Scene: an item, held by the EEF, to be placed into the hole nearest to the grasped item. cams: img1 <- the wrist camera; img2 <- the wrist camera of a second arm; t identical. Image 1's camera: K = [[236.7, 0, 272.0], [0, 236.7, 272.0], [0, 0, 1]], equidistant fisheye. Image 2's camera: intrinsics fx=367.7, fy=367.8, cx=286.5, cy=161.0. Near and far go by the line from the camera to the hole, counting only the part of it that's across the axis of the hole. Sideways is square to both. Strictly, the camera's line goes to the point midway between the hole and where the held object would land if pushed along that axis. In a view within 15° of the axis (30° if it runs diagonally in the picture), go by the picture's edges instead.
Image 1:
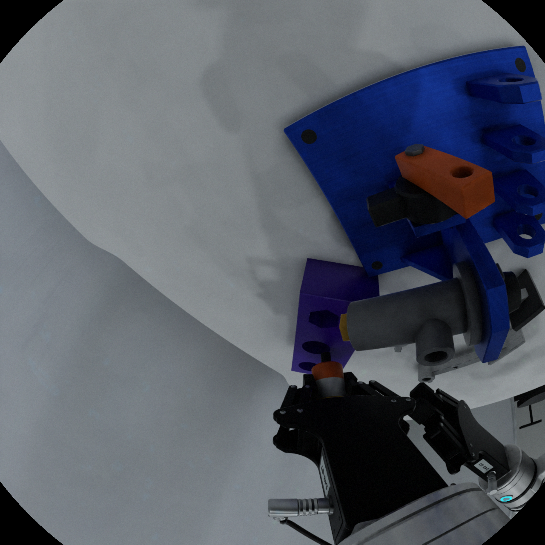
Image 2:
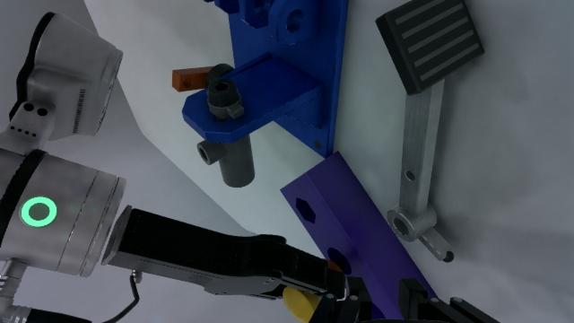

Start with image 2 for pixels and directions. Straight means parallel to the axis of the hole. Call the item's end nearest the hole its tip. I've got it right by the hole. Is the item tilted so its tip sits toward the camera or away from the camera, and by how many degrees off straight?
Tip away from the camera, 13°

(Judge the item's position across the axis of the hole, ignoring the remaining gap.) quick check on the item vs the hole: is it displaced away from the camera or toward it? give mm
toward the camera, 8.8 mm

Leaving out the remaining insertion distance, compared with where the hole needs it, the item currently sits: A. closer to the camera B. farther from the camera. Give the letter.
A
